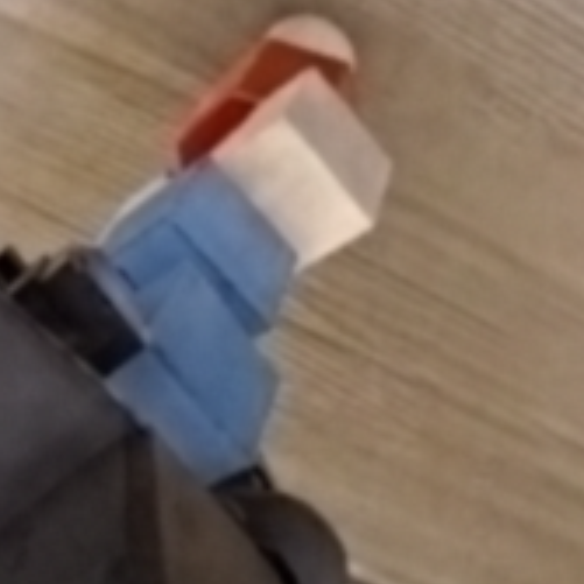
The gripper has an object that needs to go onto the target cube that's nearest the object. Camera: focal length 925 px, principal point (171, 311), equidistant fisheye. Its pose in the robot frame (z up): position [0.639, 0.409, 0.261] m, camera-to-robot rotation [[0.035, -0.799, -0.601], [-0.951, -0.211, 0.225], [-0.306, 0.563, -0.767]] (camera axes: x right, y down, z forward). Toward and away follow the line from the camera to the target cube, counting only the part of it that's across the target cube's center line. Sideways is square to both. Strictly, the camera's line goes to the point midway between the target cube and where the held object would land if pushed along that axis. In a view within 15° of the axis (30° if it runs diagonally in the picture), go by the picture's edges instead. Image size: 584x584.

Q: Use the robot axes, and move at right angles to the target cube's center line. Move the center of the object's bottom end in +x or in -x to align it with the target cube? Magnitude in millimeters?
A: +x, 5.6 mm

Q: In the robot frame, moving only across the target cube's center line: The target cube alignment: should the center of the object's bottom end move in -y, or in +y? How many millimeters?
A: +y, 4.0 mm

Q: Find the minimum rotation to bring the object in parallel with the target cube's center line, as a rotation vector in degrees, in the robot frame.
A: [-2, -10, 0]

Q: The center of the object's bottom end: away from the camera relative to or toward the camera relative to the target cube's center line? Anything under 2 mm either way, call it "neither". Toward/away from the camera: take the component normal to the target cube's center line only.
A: Away

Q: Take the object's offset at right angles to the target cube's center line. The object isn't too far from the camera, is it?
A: Yes, it is.

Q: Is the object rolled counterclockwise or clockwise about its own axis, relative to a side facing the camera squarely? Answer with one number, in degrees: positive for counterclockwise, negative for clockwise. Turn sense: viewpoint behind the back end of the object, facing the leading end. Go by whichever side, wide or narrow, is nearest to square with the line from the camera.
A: -27

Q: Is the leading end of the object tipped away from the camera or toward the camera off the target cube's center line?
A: Away

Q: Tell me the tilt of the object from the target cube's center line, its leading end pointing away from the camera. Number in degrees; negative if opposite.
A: 10

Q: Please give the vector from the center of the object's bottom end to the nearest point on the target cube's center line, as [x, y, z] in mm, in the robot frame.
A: [5.6, 4.0, 0.0]

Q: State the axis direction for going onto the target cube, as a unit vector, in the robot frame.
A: [0.00, 0.00, -1.00]

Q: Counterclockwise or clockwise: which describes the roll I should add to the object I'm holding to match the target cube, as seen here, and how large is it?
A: Counterclockwise, 3°.

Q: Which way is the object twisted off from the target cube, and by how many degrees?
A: Clockwise, 3°
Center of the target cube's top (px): (166, 309)
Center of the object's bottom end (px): (175, 356)
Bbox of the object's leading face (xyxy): [69, 255, 285, 445]
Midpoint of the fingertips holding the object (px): (138, 397)
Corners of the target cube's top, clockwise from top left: (64, 289), (167, 213), (274, 330), (165, 392)
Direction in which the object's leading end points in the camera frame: [0.26, -0.43, 0.86]
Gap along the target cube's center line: 6.4 mm
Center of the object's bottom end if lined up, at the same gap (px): (155, 328)
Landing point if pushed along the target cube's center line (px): (185, 336)
